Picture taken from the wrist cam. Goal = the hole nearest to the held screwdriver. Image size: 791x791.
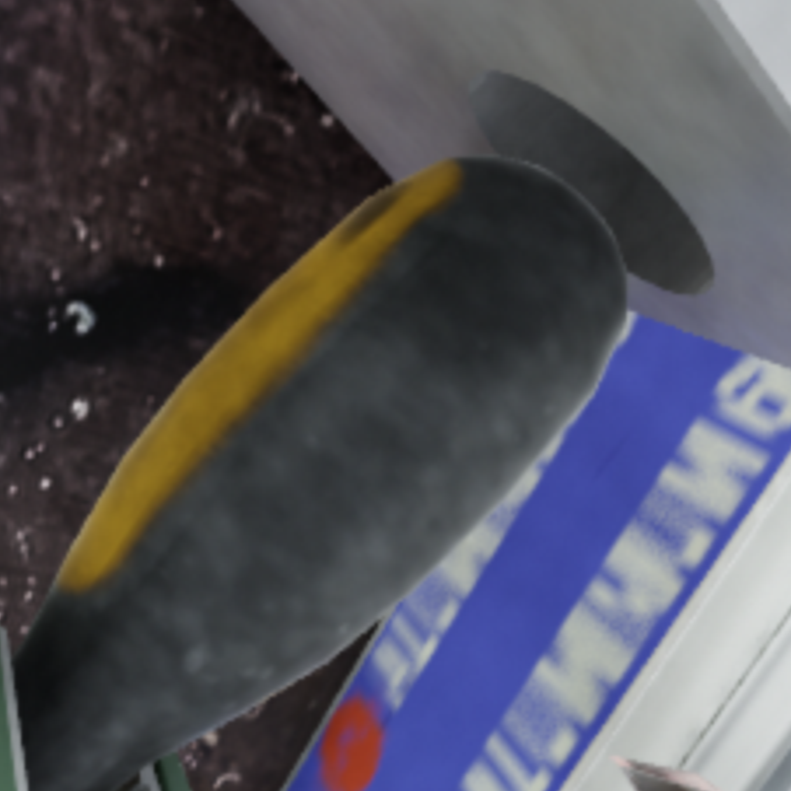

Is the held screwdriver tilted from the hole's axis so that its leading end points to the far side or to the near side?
far side
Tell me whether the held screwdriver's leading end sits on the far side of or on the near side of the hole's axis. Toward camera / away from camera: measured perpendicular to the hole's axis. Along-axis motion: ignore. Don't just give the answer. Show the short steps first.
Leading end at [567, 203], hole at [584, 186]
Gap along the axis ≈ 0.7 mm
Pushed straight in, it lands at [572, 197]
Its miss has a component of 16.0 px to the far side
Scale that way ≈ 2.95 px/mm
Offset = 16.0 / 2.95 = 5.4 mm
Answer: far side
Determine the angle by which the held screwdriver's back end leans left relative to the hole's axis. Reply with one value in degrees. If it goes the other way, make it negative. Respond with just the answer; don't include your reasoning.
-1
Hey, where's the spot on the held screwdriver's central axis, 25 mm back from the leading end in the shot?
[397, 380]
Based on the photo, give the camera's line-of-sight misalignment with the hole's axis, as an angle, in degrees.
74
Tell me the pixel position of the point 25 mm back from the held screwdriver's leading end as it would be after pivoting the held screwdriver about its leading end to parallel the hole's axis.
[392, 378]
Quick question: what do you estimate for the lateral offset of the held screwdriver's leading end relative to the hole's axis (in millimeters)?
5.4
